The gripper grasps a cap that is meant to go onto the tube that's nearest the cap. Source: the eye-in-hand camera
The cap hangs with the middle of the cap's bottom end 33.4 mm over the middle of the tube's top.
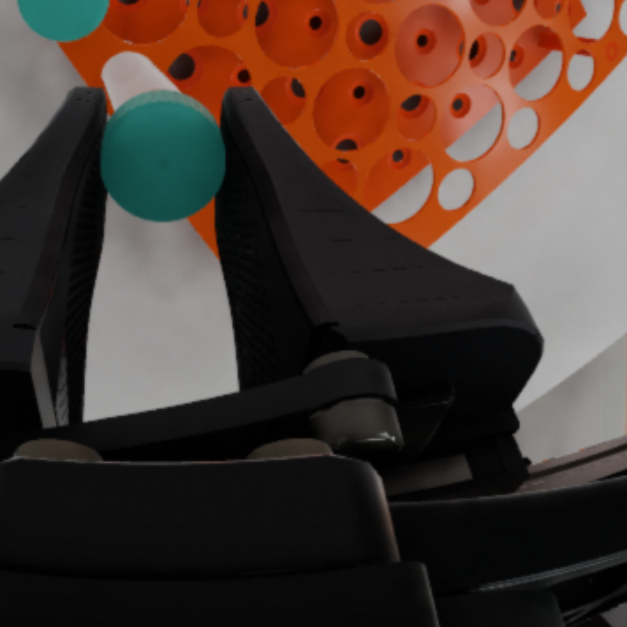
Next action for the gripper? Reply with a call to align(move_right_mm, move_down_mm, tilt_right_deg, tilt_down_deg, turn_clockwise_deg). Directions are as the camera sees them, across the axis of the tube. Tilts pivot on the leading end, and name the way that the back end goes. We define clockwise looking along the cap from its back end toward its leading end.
align(4.2, 3.8, 7, 3, 0)
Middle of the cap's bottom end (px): (161, 149)
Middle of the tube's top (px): (159, 124)
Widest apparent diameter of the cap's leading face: 122 px
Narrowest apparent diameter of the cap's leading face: 117 px
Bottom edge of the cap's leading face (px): (161, 207)
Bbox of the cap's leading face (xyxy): [100, 89, 222, 207]
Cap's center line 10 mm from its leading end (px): (163, 163)
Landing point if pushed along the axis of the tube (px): (141, 108)
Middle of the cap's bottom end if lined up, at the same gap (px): (185, 169)
